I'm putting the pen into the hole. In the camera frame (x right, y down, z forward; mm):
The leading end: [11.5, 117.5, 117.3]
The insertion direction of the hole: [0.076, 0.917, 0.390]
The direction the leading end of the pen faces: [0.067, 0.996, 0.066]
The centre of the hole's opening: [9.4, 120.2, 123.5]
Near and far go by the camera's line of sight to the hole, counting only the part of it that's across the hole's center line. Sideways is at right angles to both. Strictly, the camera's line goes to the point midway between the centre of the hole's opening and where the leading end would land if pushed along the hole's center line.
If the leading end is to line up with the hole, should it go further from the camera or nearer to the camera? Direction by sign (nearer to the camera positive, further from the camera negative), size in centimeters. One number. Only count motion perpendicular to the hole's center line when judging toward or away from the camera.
-0.5

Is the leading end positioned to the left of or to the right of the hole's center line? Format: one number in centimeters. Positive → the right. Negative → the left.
0.2

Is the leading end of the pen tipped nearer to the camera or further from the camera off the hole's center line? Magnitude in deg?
19.2 deg nearer
